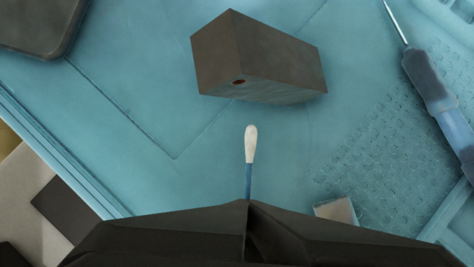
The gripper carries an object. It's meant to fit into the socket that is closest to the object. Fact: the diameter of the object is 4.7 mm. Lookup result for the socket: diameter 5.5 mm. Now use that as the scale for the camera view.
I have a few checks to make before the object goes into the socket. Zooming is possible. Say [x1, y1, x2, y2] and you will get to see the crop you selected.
[150, 30, 330, 210]
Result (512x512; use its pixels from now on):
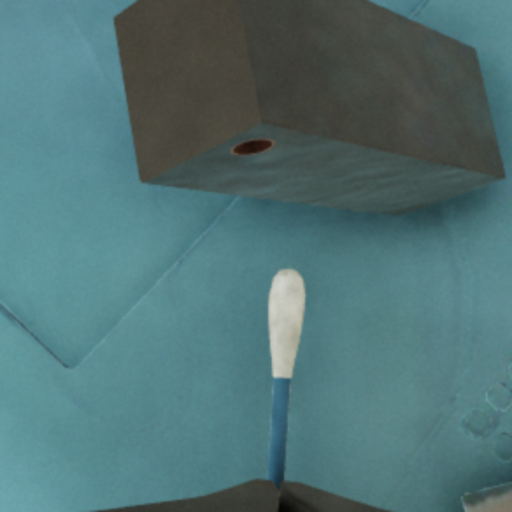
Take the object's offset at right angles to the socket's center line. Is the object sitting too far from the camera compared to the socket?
No
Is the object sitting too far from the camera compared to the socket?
No
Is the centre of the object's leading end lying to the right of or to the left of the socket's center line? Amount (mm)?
2 mm right
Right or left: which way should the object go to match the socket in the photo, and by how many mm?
Left, 2 mm
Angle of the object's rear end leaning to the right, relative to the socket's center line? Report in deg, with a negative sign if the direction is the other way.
-14
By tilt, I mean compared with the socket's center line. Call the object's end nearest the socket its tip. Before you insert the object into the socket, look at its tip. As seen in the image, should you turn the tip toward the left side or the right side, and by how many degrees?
The left side, 14 degrees
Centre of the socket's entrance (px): [252, 147]
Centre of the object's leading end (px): [288, 268]
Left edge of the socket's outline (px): [232, 151]
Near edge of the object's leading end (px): [288, 265]
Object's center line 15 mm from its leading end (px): [281, 382]
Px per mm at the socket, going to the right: 7.2
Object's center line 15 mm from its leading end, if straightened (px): [310, 380]
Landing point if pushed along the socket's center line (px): [264, 140]
